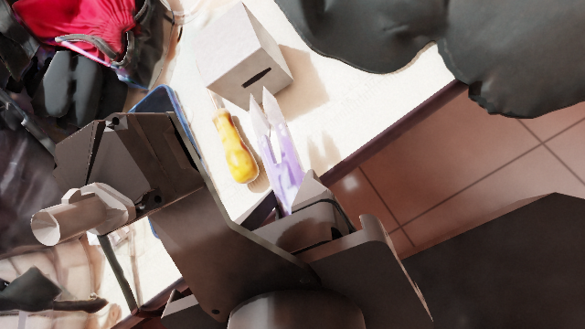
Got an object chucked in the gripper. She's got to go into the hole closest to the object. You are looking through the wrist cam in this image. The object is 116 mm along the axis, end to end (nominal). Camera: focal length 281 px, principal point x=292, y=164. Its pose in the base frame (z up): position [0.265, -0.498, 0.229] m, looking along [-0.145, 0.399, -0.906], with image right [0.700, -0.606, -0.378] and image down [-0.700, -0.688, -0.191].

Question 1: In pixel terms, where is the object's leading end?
x=257, y=89

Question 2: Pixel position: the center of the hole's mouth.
x=256, y=77

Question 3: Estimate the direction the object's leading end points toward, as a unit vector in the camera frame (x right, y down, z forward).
[-0.32, -0.90, 0.28]

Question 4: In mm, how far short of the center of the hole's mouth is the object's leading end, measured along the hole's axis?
22.6 mm

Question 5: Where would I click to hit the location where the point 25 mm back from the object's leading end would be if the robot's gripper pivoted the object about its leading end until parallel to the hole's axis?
x=267, y=115

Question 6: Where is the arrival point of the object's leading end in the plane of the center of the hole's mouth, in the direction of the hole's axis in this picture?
x=248, y=67

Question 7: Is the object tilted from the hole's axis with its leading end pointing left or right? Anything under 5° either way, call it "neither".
neither

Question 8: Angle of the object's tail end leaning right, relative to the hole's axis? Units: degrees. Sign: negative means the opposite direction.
-2

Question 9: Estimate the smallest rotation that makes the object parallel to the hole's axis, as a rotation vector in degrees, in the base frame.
[-2, 1, 3]

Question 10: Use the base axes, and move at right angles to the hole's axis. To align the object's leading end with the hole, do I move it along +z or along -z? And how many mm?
15.8 mm -z

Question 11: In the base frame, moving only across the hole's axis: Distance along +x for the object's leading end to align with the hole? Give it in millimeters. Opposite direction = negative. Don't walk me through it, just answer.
-1.4

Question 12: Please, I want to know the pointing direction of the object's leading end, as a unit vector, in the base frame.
[0.36, 0.93, 0.04]

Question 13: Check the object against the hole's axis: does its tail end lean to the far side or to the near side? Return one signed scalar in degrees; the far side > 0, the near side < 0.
+3

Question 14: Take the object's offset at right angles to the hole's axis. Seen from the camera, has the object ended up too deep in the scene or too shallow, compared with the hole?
Too shallow

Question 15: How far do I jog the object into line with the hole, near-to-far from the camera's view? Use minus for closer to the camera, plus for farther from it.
+15.6 mm

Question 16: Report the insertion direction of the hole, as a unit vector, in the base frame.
[0.32, 0.95, 0.00]
